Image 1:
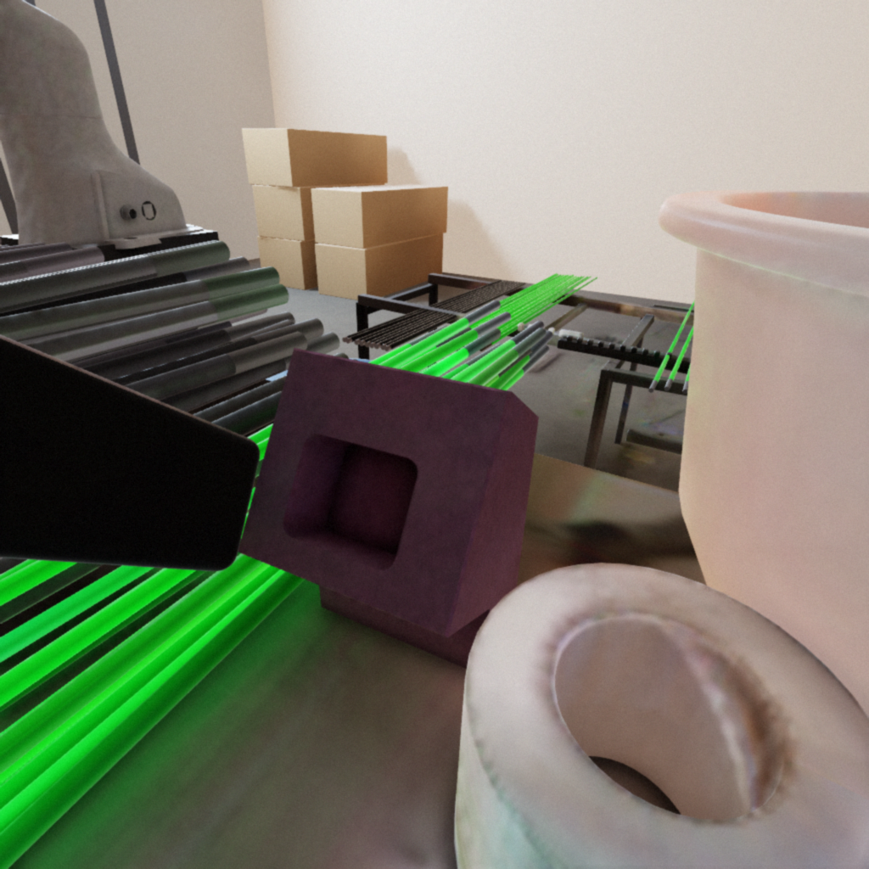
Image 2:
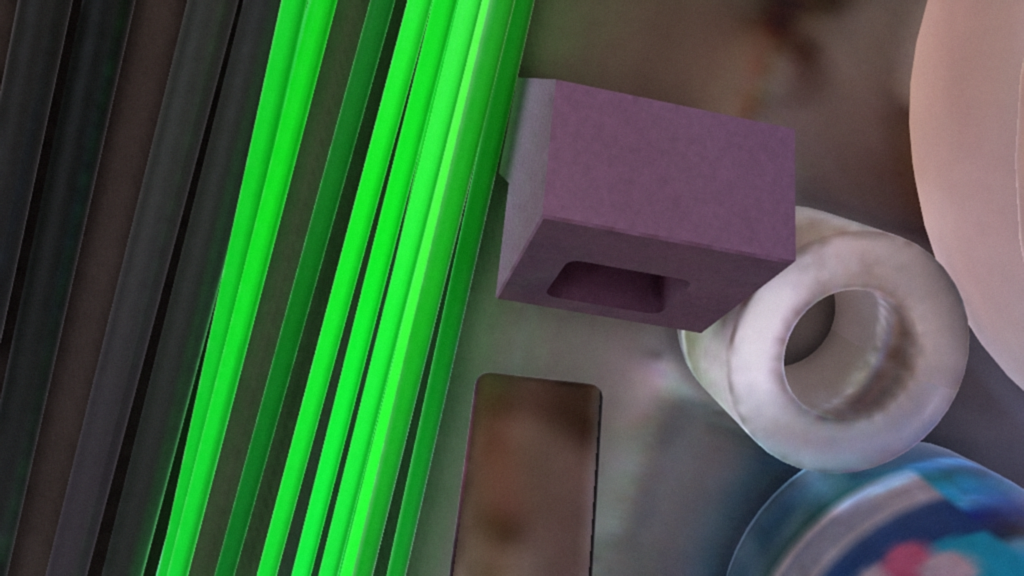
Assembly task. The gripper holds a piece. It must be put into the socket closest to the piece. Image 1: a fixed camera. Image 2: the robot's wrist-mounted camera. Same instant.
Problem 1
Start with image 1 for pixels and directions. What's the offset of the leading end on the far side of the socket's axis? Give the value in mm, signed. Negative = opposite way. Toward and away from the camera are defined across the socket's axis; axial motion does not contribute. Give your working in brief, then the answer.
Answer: Image 1: leading end at (194, 499), socket at (347, 498)
Image 2: leading end at (537, 394), socket at (616, 288)
Let g be the gap along the axis, d the offset away from image 1's camera, and s the offset downward in image 1
s ≈ 0.8 mm
In image 1 it looks 26.3 mm out along the axis: 0.5 g + 0.86 d - 0.01 s = 26.3
In image 2 it looks 24.1 mm out along the axis: 0.93 g - 0.01 d + 0.37 s = 24.1
Solving: g = 25.8 mm, d = 15.6 mm
Answer: 15.6
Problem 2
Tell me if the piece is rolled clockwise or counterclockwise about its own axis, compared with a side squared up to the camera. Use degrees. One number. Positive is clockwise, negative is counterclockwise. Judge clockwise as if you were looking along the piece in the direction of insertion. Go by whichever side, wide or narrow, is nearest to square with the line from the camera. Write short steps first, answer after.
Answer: Across its leading end, its midline runs from (178, 560) to (209, 441)
Square to the camera, that would run from (175, 559) to (213, 441)
So it's rolled about 4° counterclockwise
Answer: -4
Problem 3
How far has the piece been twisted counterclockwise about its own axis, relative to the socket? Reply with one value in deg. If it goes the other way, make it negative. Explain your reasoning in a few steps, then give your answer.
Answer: Across its leading end, its midline runs from (178, 560) to (209, 441)
Matched to the socket, that would run from (170, 558) to (217, 443)
So it's rolled about 10° counterclockwise
Answer: 10
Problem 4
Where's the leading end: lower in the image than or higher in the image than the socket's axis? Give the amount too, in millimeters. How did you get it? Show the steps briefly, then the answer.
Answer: Leading end at (194, 499), socket at (347, 498)
Gap along the axis ≈ 25.8 mm
Pushed straight in, it lands at (285, 501)
Its miss has a component of 3.7 px toward the bottom of the picture
Scale that way ≈ 4.67 px/mm
Offset = 3.7 / 4.67 = 0.8 mm
Answer: Lower, 0.8 mm
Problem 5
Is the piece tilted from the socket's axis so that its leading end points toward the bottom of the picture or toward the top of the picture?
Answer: Down
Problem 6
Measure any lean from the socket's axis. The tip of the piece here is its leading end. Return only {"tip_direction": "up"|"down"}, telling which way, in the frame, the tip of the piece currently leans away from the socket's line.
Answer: {"tip_direction": "down"}
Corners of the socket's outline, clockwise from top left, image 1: (307, 430), (421, 461), (391, 574), (279, 532)
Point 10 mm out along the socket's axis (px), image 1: (320, 498)
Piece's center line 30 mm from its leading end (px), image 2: (524, 530)
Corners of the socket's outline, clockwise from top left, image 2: (569, 259), (695, 281), (658, 315), (543, 295)
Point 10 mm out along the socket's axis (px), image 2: (613, 330)
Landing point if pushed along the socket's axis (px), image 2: (548, 284)
